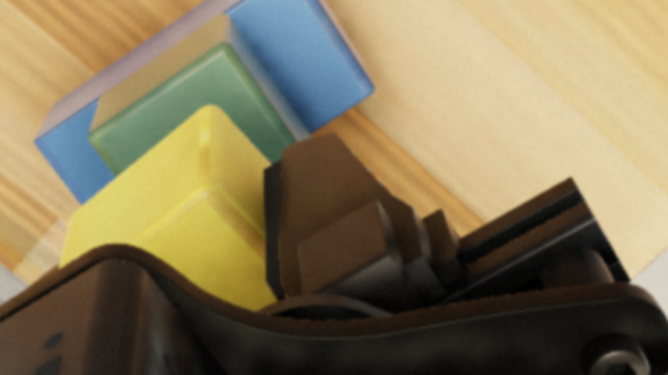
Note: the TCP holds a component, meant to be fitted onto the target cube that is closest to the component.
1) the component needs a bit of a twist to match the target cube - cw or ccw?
cw
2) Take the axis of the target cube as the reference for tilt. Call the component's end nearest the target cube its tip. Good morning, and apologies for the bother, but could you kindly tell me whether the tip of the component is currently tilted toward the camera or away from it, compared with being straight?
Toward
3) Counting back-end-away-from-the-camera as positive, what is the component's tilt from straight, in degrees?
8 degrees
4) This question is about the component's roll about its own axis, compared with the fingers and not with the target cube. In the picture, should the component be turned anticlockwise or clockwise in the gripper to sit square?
clockwise
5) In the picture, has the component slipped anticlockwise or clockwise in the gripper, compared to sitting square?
anticlockwise
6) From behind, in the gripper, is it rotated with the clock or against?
against
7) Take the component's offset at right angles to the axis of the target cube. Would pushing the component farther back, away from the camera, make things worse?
Yes
